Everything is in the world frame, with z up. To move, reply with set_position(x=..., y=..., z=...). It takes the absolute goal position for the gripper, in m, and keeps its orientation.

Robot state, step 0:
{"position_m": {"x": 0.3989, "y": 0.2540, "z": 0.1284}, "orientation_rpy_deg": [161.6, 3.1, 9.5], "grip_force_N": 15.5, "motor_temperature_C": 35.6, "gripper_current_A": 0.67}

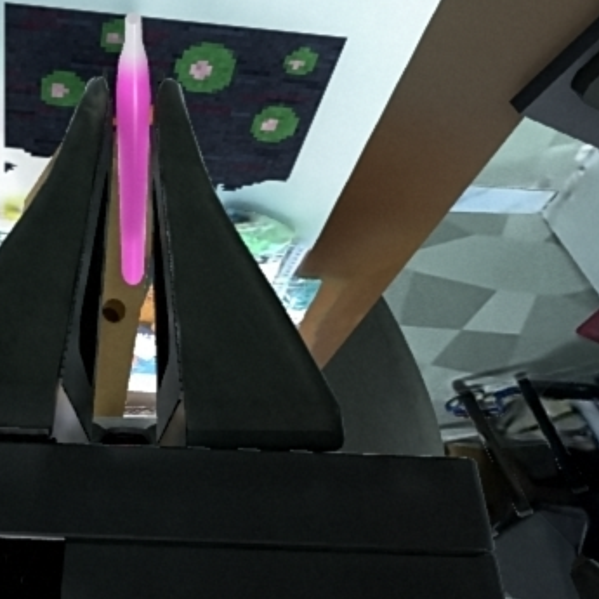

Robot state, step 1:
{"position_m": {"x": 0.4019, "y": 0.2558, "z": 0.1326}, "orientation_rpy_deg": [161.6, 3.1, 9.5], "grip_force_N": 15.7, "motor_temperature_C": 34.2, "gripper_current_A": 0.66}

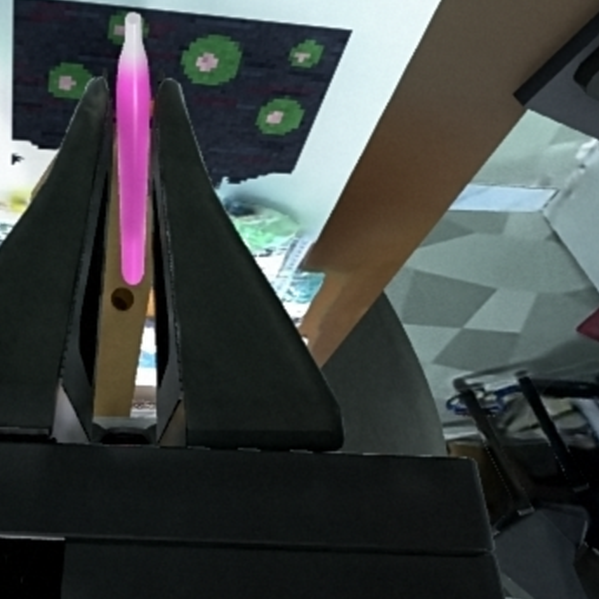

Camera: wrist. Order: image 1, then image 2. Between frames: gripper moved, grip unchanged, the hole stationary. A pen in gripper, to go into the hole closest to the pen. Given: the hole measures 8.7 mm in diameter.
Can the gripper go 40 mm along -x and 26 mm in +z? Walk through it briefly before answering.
Now at {"x": 0.4019, "y": 0.2558, "z": 0.1326}
Move by {"x": -0.0400, "y": 0.0000, "z": 0.0260}
x: 0.4019 - 0.0400 = 0.3619
y: 0.2558 + 0.0000 = 0.2558
z: 0.1326 + 0.0260 = 0.1586
Answer: set_position(x=0.3619, y=0.2558, z=0.1586)
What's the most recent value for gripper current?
0.66 A
